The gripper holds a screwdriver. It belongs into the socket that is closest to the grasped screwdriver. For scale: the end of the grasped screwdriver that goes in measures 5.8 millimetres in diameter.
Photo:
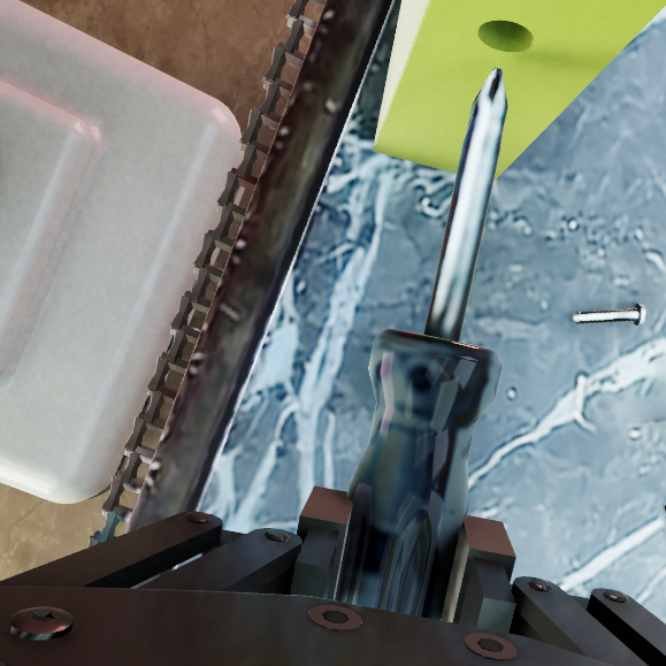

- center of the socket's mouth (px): (505, 36)
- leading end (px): (497, 69)
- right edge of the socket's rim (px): (533, 42)
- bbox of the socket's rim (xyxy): [477, 20, 533, 52]
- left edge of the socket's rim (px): (477, 31)
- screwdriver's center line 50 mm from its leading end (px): (428, 400)
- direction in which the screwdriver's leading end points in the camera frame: [0.20, -0.96, -0.18]
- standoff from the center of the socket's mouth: 0.0026 m
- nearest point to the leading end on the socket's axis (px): (501, 54)
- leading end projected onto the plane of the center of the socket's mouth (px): (501, 51)
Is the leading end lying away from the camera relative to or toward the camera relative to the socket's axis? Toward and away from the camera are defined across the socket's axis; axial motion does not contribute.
away
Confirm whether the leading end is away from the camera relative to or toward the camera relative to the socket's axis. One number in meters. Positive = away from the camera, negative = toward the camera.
0.0042
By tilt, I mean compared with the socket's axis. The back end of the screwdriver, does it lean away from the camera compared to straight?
Yes
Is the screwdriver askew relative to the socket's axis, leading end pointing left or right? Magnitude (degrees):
0°
